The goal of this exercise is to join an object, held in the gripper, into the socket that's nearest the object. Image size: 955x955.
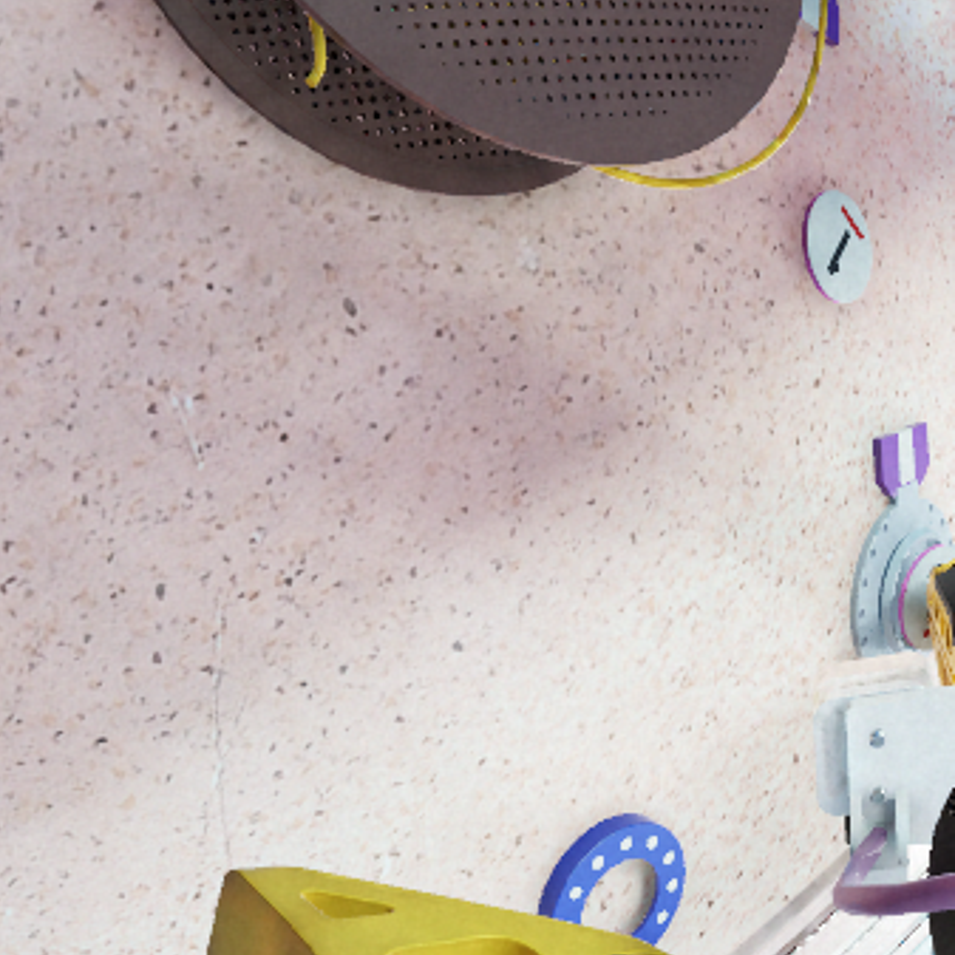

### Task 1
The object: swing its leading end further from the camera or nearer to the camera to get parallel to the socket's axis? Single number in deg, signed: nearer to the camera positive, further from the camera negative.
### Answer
+9

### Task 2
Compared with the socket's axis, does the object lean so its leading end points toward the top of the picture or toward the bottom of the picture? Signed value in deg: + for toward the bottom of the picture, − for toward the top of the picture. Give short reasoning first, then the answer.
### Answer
Leading end at (931, 597)
10 mm back along its center line: (947, 603)
If it were straight, that would be at (950, 602)
The difference has a component of 2.1 px toward the bottom of the picture
At about 2.72 px/mm, that's 2.1 / 2.72 = 0.8 mm
Its rear end leans asin(0.8 / 10) = 5° that way, so its leading end points toward the top of the picture
Final answer: -5

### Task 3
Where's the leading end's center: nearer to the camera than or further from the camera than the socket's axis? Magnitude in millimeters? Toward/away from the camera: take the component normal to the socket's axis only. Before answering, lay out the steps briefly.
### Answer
Leading end at (931, 597), socket at (923, 594)
Gap along the axis ≈ 5.0 mm
Pushed straight in, it lands at (922, 594)
Its miss has a component of 0.5 px nearer to the camera
Scale that way ≈ 1.29 px/mm
Offset = 0.5 / 1.29 = 0.4 mm
Final answer: Nearer, 0.4 mm

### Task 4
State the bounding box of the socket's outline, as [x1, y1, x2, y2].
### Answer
[893, 539, 950, 649]

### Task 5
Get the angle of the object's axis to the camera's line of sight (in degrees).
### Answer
47 degrees

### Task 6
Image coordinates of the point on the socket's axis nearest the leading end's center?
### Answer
(932, 597)
